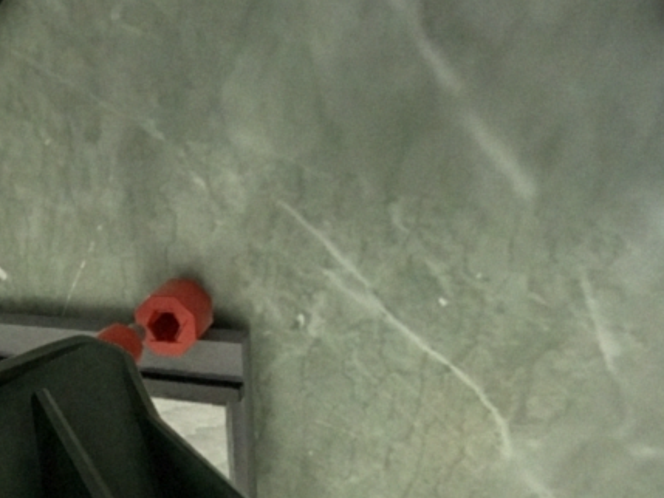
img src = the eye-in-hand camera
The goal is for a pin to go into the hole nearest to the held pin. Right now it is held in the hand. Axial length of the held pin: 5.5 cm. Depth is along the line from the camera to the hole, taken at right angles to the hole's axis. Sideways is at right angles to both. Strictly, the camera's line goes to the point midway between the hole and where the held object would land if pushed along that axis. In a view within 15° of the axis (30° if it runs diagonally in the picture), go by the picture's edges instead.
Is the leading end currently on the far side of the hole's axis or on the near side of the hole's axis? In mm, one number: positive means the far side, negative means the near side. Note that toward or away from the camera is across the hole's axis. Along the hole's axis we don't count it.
3.4

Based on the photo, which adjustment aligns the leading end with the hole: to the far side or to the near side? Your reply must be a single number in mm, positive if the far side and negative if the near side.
-3.4

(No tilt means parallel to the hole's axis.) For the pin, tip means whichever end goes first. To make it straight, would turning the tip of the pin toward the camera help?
Yes

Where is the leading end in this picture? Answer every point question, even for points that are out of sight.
[140, 330]

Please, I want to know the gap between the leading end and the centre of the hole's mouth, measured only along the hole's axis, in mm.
5.3 mm

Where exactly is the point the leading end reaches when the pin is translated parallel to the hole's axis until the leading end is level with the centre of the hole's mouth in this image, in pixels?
[147, 323]
